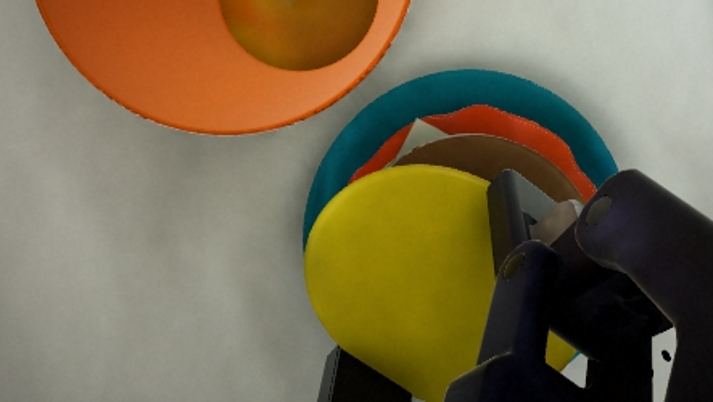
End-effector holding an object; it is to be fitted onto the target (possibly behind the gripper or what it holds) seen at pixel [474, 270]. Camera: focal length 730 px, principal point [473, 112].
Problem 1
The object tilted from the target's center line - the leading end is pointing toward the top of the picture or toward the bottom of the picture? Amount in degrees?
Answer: 15.9 degrees up
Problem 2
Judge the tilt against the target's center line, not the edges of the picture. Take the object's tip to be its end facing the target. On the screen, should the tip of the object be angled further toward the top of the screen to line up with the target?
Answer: No
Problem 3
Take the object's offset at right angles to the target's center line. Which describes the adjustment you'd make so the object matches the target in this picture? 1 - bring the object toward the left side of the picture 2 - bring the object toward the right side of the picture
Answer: 2
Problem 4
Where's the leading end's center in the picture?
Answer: [444, 289]
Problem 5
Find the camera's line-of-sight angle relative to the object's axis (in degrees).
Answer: 31.6
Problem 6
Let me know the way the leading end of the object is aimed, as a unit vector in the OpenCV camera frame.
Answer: [-0.05, -0.31, 0.95]
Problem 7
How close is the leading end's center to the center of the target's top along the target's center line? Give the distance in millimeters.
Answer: Unclear when looking along the axis: probably 5 to 25 mm. A side view would help.
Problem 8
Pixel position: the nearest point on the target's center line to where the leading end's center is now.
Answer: [477, 288]
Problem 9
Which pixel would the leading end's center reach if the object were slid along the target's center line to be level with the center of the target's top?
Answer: [443, 271]
